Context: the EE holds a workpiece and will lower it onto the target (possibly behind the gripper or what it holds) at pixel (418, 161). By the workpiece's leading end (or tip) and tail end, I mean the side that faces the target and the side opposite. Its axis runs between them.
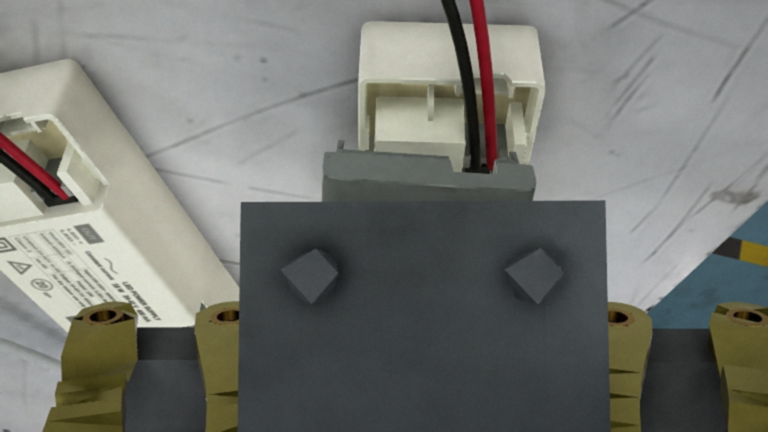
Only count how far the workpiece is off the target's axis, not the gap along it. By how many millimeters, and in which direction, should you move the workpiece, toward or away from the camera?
6 mm away from the camera
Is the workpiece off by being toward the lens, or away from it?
Toward the lens, 6 mm.
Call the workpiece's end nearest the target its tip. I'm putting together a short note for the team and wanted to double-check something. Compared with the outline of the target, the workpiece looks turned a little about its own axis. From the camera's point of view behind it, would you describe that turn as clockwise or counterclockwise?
Clockwise
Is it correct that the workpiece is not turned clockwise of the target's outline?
No
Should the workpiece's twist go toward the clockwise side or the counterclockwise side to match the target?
counterclockwise
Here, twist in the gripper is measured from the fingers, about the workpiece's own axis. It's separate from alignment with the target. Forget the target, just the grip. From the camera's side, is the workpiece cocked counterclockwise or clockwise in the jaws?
clockwise
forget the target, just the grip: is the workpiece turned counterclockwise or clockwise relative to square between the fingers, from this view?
clockwise
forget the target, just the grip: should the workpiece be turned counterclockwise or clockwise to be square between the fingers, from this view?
counterclockwise
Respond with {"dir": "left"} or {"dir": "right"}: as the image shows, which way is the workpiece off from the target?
{"dir": "right"}
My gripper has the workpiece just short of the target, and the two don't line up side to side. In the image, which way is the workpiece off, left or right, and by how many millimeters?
Right, 1 mm
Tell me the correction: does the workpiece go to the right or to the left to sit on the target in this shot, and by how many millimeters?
To the left, 1 millimeter
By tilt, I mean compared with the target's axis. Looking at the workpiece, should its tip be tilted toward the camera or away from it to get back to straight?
toward
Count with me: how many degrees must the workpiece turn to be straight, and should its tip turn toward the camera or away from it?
11.3 degrees, toward the camera.
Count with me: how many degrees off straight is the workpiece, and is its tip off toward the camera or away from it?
11.3 degrees, away from the camera.
